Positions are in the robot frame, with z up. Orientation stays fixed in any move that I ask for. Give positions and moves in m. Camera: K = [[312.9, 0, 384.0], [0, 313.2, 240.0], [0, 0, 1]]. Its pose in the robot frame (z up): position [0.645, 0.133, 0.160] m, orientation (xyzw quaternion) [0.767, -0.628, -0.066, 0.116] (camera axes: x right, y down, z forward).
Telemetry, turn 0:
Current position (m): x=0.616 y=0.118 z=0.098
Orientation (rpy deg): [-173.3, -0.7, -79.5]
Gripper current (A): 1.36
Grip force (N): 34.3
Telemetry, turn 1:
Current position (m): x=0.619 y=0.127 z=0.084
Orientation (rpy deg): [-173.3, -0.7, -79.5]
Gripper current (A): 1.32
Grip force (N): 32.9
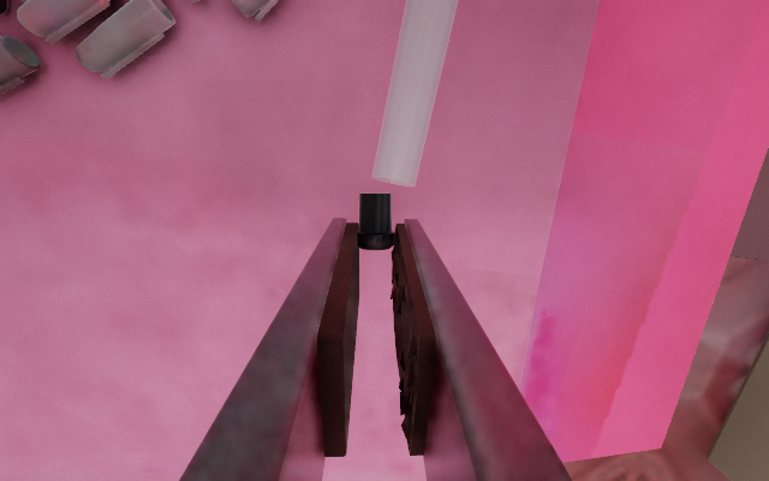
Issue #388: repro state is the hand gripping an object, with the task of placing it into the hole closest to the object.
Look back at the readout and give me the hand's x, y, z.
x=0.619 y=0.127 z=0.084
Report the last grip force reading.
32.9 N
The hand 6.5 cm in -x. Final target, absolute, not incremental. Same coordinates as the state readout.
x=0.554 y=0.127 z=0.084
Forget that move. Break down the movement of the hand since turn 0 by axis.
x=0.003 y=0.009 z=-0.014
